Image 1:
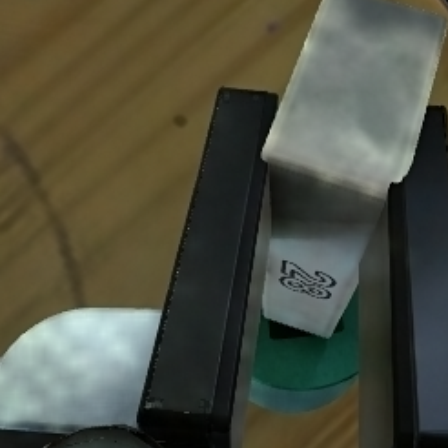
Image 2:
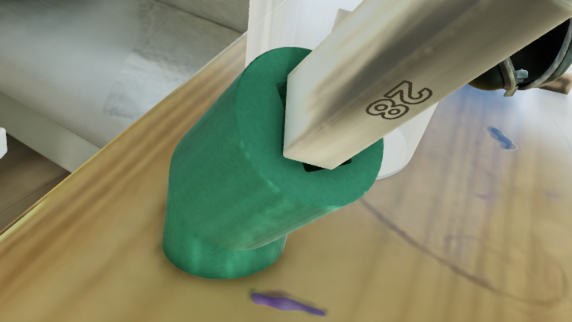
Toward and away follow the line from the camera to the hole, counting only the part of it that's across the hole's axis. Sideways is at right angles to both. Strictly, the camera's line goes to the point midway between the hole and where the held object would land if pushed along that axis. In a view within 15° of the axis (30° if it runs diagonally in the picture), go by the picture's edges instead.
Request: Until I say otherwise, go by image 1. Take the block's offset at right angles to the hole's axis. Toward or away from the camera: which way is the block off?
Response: Away from the camera
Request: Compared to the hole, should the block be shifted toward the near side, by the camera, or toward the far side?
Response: Toward the near side, 1 mm.
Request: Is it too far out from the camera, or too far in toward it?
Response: Too far out from the camera, 1 mm.
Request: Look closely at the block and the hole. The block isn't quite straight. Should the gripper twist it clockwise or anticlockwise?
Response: anticlockwise
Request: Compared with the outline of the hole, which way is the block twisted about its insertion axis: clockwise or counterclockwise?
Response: It's twisted clockwise.
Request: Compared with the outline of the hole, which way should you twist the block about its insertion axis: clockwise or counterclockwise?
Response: Twist it counterclockwise.
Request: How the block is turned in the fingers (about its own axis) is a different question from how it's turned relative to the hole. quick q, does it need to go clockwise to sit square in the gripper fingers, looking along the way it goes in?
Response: no
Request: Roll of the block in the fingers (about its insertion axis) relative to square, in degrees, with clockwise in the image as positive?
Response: 12°
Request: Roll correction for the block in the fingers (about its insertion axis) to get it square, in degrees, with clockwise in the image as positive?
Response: -12°
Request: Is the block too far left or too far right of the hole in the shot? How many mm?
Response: Right, 3 mm
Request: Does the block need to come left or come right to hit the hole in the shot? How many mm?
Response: Left, 3 mm
